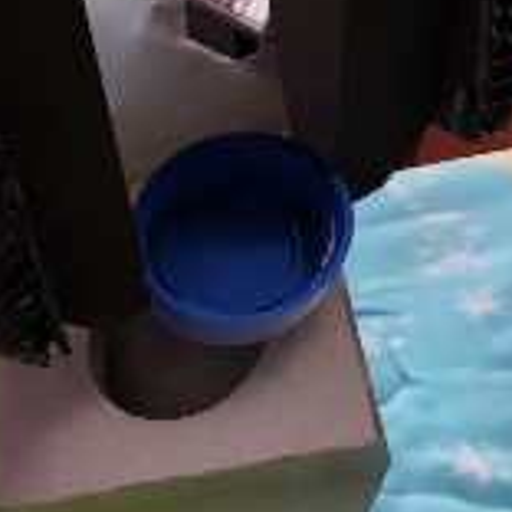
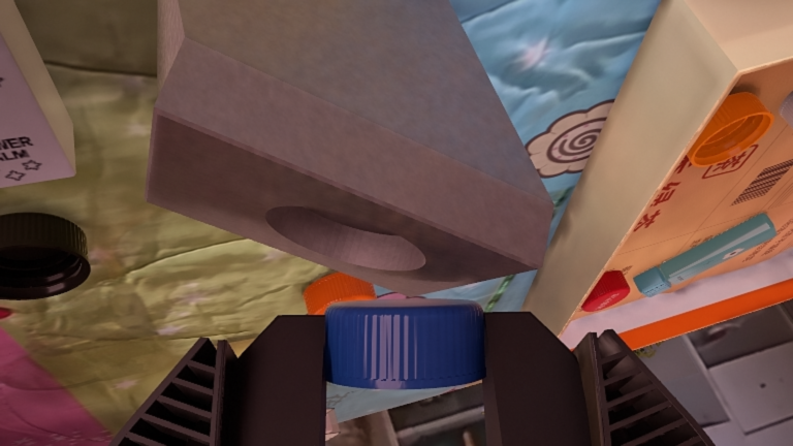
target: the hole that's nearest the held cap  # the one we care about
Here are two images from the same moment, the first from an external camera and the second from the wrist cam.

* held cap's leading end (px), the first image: [226, 263]

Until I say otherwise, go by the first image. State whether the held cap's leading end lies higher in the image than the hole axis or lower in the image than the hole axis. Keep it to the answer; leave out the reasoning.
higher

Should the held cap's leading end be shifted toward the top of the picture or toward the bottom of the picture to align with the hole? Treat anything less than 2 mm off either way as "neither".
down

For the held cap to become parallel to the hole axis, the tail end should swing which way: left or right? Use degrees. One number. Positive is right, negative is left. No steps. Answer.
-20

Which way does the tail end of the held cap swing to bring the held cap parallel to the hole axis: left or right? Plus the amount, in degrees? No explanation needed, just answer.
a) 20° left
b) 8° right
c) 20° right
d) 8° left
a
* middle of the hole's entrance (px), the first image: [171, 334]
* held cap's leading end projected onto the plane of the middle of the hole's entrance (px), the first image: [241, 285]
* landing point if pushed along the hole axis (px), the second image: [414, 259]
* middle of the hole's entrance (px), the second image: [345, 241]
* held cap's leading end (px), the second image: [403, 301]
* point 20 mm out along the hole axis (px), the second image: [316, 336]
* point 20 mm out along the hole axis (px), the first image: [131, 290]
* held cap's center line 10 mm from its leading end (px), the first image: [233, 236]
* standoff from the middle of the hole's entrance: 0.0090 m
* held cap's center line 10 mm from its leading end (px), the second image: [404, 353]

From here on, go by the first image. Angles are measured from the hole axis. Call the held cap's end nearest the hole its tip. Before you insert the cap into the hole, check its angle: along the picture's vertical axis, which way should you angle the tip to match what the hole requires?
Down
